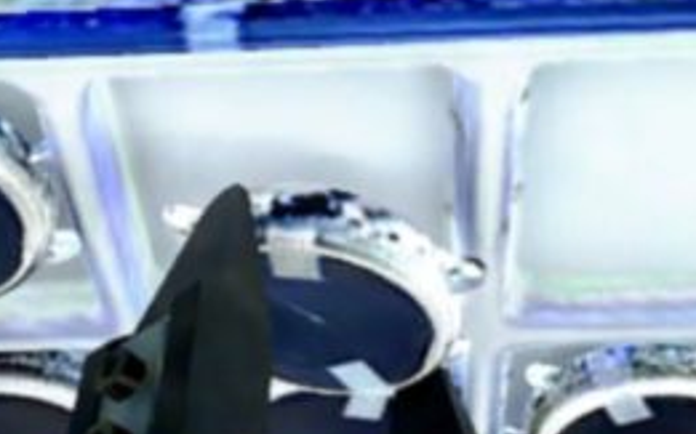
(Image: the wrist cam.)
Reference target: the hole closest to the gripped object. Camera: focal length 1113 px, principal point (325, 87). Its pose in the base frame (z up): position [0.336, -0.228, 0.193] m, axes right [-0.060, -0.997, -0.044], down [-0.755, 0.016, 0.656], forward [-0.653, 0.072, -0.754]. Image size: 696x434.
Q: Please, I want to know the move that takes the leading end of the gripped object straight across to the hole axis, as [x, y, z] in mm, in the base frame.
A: [8.9, 5.8, 0.0]
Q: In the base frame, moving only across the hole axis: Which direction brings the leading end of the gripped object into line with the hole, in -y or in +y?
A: +y
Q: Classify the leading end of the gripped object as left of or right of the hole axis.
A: Right
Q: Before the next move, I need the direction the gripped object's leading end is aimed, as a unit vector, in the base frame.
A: [0.06, -0.15, -0.99]
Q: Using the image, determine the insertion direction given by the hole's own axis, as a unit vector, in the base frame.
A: [0.00, 0.00, -1.00]
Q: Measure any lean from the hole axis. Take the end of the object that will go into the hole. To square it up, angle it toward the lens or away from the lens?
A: Away from the lens
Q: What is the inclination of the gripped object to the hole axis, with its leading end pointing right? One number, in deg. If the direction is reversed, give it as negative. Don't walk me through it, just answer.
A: 8.2
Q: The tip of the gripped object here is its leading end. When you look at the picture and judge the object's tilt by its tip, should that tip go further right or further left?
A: The tip should go further left.
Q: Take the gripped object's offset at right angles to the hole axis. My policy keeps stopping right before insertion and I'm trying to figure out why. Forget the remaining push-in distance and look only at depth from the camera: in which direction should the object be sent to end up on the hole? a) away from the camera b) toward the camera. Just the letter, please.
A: b
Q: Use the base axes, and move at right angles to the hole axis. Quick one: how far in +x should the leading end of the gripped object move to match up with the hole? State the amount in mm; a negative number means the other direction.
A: 8.9
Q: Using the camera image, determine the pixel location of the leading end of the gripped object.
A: (326, 262)
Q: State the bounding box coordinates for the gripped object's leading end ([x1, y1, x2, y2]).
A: [201, 175, 453, 335]
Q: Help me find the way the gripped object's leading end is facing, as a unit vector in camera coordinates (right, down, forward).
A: [0.19, -0.69, 0.69]
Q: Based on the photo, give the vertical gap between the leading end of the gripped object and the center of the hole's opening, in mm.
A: 3.0 mm
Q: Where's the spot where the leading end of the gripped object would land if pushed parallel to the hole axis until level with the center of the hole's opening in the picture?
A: (326, 248)
